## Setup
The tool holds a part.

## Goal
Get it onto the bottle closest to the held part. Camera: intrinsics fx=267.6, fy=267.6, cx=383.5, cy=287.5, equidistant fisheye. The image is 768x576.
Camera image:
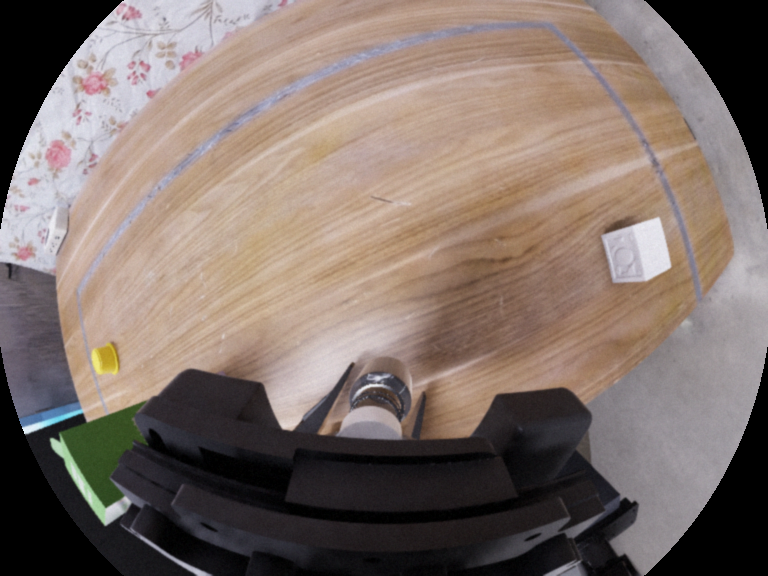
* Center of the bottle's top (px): (374, 418)
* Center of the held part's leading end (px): (371, 432)
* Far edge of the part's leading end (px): (364, 454)
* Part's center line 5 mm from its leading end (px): (370, 436)
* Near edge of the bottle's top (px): (381, 396)
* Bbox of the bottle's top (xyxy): [348, 395, 400, 440]
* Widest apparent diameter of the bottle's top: 52 px
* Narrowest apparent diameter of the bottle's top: 44 px
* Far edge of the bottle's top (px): (368, 439)
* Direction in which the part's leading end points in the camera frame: [0.01, 0.00, 1.00]
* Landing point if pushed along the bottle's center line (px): (372, 426)

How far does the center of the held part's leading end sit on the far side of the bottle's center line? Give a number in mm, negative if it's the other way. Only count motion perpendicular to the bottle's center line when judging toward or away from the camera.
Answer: +6.0

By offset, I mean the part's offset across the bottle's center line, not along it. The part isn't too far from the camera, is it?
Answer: Yes, it is.
